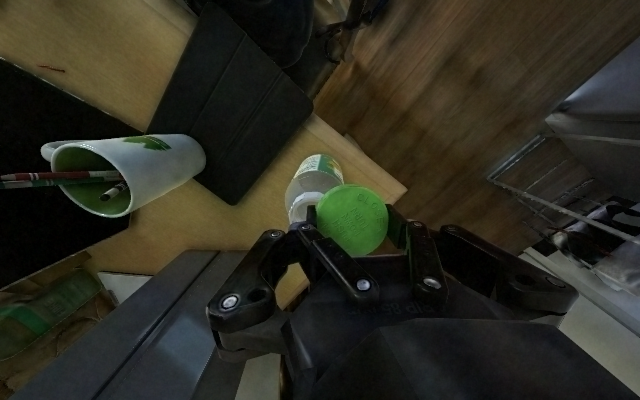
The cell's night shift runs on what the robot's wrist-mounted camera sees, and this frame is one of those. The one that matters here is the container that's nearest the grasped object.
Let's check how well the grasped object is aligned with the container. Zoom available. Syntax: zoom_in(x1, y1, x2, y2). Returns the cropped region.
zoom_in(250, 100, 460, 310)
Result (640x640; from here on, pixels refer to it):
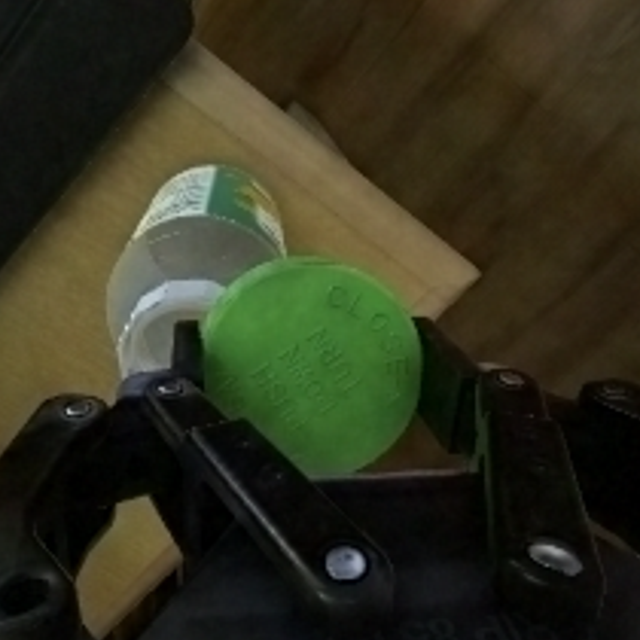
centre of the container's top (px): [189, 362]
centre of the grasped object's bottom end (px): [299, 357]
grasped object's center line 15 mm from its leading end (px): [309, 373]
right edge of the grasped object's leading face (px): [399, 359]
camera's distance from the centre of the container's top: 21.2 cm
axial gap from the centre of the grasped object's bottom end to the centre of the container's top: 32.7 mm
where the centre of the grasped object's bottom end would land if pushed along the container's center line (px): [291, 309]
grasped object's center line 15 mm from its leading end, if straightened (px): [303, 386]
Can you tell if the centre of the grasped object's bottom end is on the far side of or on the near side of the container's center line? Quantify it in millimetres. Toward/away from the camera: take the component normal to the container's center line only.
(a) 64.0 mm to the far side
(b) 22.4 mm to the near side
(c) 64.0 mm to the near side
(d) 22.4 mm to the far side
b
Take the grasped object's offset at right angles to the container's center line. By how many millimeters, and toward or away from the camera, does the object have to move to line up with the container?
22.4 mm away from the camera.
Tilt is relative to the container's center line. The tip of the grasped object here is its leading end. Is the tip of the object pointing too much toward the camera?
No
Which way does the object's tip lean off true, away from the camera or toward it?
Away
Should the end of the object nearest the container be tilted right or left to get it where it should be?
right
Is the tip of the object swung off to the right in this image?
No.
